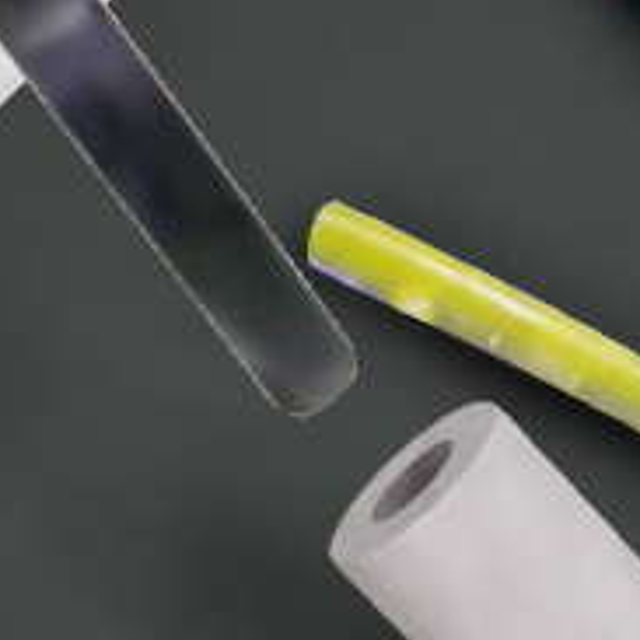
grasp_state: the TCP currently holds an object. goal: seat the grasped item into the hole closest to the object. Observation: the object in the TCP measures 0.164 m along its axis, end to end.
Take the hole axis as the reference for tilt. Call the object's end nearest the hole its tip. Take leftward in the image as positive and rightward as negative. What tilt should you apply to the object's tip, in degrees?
-7°
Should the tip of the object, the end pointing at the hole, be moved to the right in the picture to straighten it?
Yes
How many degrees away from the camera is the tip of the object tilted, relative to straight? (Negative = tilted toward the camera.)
8°
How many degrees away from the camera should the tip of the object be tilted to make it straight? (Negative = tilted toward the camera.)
-8°
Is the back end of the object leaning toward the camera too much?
Yes
